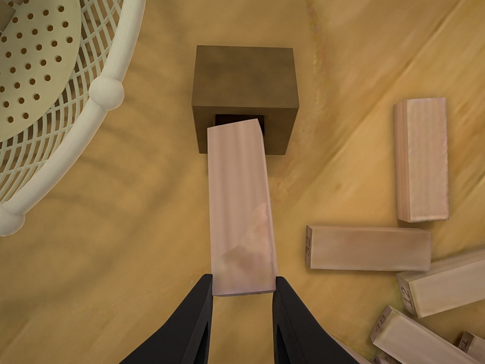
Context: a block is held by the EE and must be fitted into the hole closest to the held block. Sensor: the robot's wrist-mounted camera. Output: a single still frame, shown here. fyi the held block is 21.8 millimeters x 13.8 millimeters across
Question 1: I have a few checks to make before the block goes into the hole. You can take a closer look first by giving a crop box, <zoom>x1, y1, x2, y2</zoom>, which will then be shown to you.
<zoom>90, 94, 360, 364</zoom>
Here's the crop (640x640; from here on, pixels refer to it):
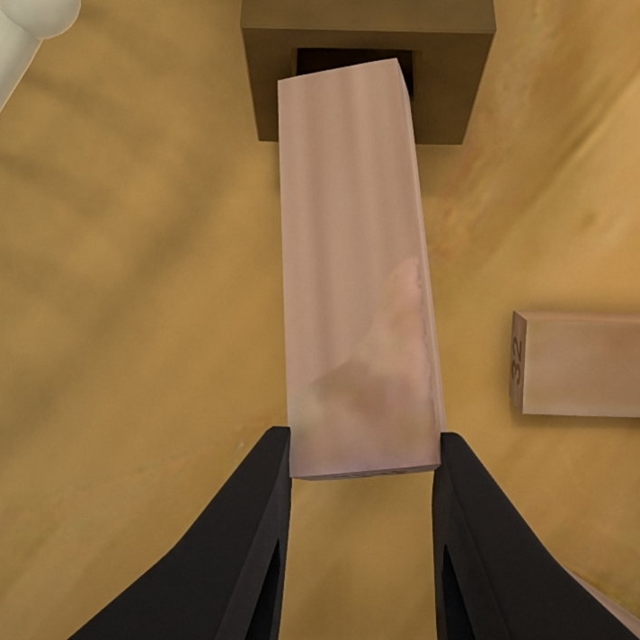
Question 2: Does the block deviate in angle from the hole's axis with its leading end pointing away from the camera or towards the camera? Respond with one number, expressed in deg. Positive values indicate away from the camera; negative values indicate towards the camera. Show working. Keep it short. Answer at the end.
If it were straight, the block would be seen about 53° from end-on
It's seen about 57° from end-on
Its back end leans 57 - 53 = 4° away from the camera, so its leading end points towards the camera
Final answer: -4
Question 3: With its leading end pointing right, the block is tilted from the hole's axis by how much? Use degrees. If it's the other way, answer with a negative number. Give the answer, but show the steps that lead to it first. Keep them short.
Leading end at (345, 87)
50 mm back along its center line: (365, 363)
If it were straight, that would be at (343, 358)
The difference has a component of 22.6 px right
At about 6.59 px/mm, that's 22.6 / 6.59 = 3.4 mm
Its back end leans asin(3.4 / 50) = 4° that way, so its leading end points left
Final answer: -4
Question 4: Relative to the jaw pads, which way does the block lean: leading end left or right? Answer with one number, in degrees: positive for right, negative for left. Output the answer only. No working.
-6
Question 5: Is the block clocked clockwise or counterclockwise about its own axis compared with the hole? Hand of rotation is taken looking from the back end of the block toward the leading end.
Counterclockwise
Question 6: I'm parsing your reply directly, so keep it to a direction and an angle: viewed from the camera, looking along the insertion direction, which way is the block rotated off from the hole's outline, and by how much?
counterclockwise 15°
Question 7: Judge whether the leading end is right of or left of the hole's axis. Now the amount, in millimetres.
Left, 1.9 mm
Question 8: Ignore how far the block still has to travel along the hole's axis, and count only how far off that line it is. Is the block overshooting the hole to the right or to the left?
left
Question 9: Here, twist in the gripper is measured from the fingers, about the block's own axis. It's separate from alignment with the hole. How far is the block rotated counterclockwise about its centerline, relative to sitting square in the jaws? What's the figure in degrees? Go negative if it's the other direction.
14
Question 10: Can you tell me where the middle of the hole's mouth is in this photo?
(356, 76)
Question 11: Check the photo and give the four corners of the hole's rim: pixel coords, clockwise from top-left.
(290, 46), (424, 50), (415, 102), (294, 99)
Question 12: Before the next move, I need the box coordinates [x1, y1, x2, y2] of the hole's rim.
[290, 46, 424, 102]
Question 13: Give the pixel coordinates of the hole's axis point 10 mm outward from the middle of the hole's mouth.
(356, 121)
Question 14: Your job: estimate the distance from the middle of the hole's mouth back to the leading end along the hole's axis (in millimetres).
2.7 mm
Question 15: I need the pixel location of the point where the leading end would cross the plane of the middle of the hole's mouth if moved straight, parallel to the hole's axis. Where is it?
(345, 76)
